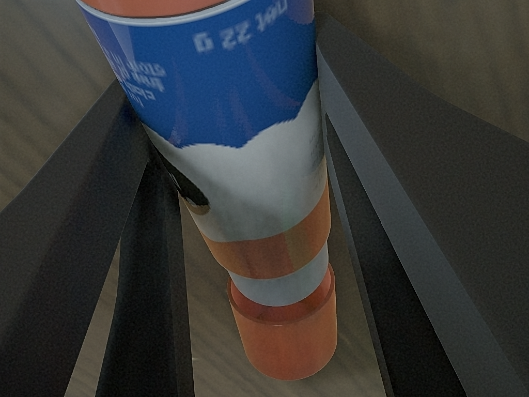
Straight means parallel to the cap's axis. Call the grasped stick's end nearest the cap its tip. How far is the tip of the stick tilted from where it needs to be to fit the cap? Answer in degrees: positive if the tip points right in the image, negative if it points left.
+3°
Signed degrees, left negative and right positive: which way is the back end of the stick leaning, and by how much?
-3°
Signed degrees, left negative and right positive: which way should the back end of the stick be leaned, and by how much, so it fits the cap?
+3°
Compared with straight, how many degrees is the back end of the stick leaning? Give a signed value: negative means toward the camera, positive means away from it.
-17°
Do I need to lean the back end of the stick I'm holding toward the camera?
No.
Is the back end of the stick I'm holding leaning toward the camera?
Yes.
